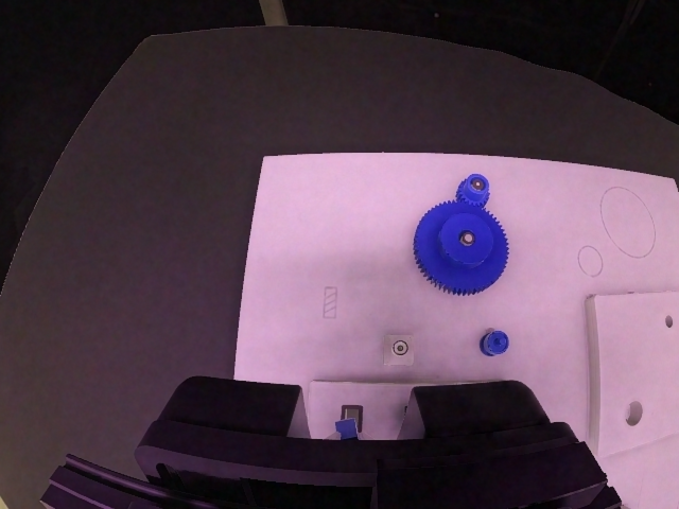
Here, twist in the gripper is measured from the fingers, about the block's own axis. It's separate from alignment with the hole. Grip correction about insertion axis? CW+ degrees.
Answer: +13°
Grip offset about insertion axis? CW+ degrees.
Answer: -13°
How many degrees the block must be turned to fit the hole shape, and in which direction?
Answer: 14° clockwise
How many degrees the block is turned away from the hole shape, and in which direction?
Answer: 14° counterclockwise
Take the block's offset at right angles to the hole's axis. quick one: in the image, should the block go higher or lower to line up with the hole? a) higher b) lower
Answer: a
